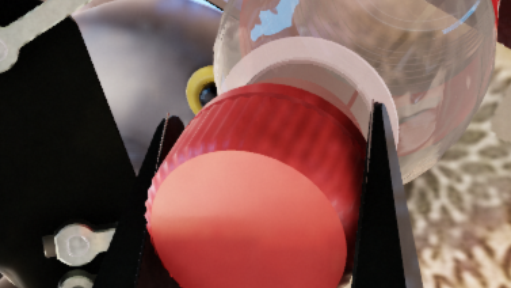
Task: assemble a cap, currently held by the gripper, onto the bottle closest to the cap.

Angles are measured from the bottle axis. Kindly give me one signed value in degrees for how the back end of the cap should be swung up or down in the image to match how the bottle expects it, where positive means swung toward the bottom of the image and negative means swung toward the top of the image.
-7.5°

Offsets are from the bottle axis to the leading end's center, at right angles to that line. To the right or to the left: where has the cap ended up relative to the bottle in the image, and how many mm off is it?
To the right, 0.8 mm

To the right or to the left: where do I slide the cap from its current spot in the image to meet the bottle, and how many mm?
To the left, 0.8 mm

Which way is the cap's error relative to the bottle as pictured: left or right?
Right
